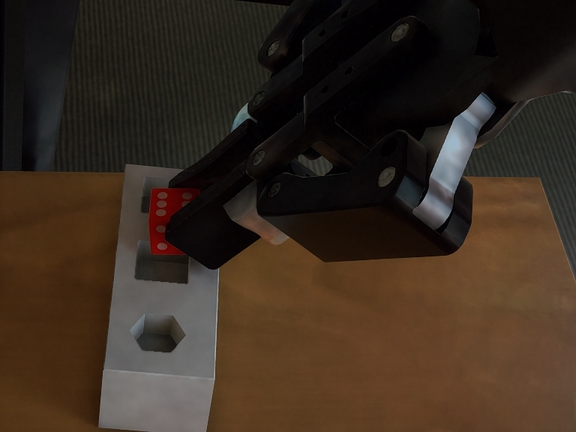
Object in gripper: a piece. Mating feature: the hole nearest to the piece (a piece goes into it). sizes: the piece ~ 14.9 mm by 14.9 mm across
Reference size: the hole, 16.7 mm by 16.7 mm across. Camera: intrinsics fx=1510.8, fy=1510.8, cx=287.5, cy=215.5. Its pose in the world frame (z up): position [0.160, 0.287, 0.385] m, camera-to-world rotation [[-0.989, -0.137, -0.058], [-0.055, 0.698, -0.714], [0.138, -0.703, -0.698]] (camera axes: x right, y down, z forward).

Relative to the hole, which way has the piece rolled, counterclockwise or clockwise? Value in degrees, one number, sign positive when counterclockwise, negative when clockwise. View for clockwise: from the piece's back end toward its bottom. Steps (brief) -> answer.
Across its bottom, its midline runs from (152,238) to (200,238)
Matched to the hole, that would run from (152,238) to (200,238)
So it's rolled about 0°
=> 0

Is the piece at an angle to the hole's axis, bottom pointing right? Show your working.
Bottom at (176,238)
10 mm back along its center line: (174,215)
If it were straight, that would be at (178,215)
The difference has a component of 4.1 px left
At about 3.27 px/mm, that's 4.1 / 3.27 = 1.3 mm
Its back end leans asin(1.3 / 10) = 7° that way, so its bottom points right
=> Yes

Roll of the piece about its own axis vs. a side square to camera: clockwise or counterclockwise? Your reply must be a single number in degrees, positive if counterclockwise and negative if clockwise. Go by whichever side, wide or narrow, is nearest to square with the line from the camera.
-5

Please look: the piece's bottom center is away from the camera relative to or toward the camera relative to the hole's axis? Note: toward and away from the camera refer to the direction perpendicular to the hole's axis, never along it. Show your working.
Bottom at (176,238), hole at (163,261)
Gap along the axis ≈ 3.6 mm
Pushed straight in, it lands at (175,246)
Its miss has a component of 16.5 px away from the camera
Scale that way ≈ 2.33 px/mm
Offset = 16.5 / 2.33 = 7.1 mm
=> Away

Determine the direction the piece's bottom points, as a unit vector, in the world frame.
[-0.13, 0.00, -0.99]

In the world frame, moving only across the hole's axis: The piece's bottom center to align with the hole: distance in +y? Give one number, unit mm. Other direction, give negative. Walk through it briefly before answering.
Move right ≈ -3.1 mm, along [-1.00, -0.02, 0.00]
Move away from the camera ≈ -7.1 mm, along [0.02, -1.00, 0.00]
y: -3.1 × -0.02 + -7.1 × -1.0 = 7.2 mm
=> +7.2

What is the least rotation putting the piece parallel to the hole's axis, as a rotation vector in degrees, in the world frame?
[0, -7, 0]
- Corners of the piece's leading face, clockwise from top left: (153,221), (201,222), (199,256), (150,255)
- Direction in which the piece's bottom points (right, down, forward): [-0.01, 0.71, 0.70]
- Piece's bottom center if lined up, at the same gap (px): (164,253)
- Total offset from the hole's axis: 7.7 mm
